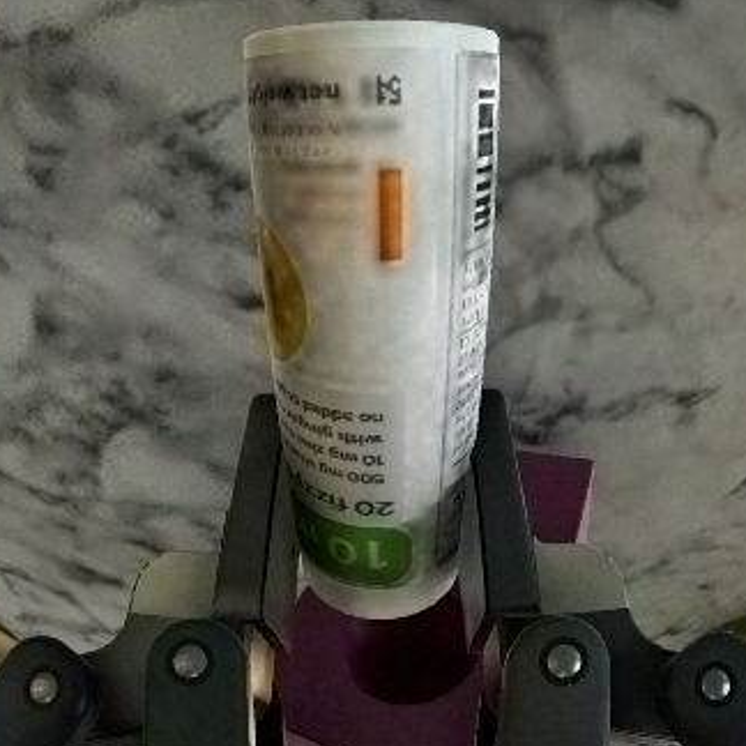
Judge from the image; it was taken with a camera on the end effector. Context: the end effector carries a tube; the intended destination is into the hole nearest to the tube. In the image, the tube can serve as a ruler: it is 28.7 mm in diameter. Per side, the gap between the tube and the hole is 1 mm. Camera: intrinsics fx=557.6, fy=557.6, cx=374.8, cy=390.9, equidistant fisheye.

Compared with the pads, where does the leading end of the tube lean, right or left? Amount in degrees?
0°

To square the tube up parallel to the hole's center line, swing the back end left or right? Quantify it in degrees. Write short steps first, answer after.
Leading end at (381, 554)
50 mm back along its center line: (376, 291)
If it were straight, that would be at (309, 299)
The difference has a component of 66.0 px right
At about 7.87 px/mm, that's 66.0 / 7.87 = 8.4 mm
Its back end leans asin(8.4 / 50) = 10° that way, so its leading end points left
=> 10° left
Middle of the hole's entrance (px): (410, 643)
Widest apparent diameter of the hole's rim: 139 px
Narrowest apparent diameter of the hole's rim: 114 px
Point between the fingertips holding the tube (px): (379, 425)
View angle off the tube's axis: 40°
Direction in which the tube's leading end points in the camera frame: [0.02, 0.84, 0.54]
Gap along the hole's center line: 32.1 mm
